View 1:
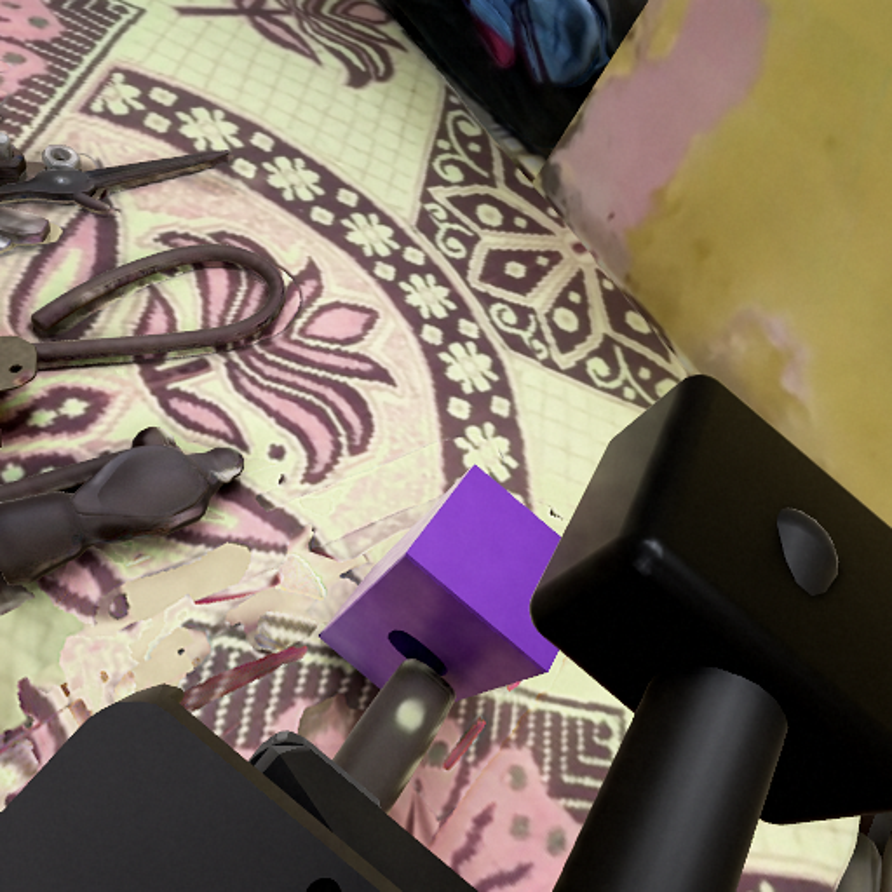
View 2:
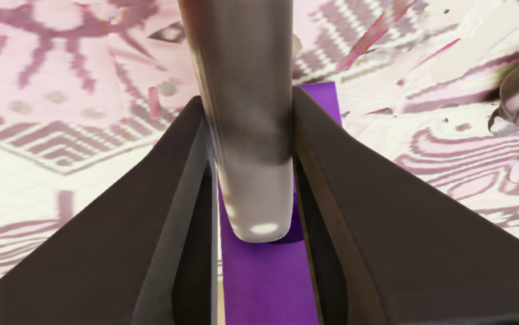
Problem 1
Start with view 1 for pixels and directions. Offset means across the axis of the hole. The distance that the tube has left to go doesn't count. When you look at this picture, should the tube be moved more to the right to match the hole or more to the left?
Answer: left
